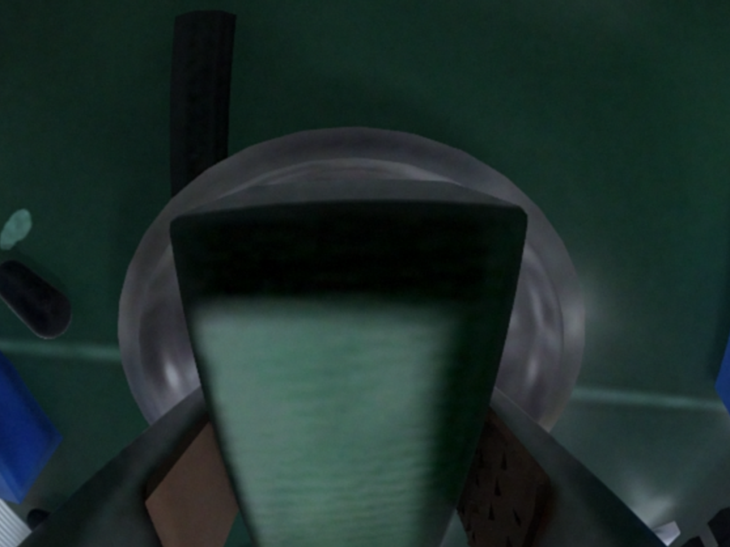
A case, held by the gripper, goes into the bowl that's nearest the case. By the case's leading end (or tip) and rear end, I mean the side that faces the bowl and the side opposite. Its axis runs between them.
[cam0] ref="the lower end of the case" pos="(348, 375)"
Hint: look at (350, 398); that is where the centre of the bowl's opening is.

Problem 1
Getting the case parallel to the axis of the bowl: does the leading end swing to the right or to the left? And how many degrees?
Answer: 0°
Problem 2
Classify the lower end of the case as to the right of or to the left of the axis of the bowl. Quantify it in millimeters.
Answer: left, 0.6 mm
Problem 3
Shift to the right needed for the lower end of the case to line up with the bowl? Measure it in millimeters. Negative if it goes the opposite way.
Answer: 0.6
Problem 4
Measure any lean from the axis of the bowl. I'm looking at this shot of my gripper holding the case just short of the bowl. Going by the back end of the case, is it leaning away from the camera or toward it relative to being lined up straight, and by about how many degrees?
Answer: Toward the camera, 4°
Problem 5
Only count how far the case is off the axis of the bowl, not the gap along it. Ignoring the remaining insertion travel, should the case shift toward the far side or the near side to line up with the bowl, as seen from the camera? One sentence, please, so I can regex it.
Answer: It should shift toward the far side.
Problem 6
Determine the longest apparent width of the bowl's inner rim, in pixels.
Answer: 423 px
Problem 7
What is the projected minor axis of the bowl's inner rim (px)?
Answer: 355 px
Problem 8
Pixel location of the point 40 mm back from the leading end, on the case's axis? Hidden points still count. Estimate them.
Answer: (347, 492)
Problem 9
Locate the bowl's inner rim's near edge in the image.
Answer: (354, 158)
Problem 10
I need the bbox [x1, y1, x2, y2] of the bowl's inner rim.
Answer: [140, 160, 563, 516]
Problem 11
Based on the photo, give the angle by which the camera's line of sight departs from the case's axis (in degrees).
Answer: 33°
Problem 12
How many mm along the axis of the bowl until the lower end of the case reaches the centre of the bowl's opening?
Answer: 28.2 mm
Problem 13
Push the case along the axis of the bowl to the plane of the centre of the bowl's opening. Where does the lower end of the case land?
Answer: (349, 324)
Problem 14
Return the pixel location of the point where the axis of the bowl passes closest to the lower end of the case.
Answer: (349, 454)
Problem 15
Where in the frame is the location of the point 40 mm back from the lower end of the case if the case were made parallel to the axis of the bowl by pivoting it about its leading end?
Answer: (346, 499)
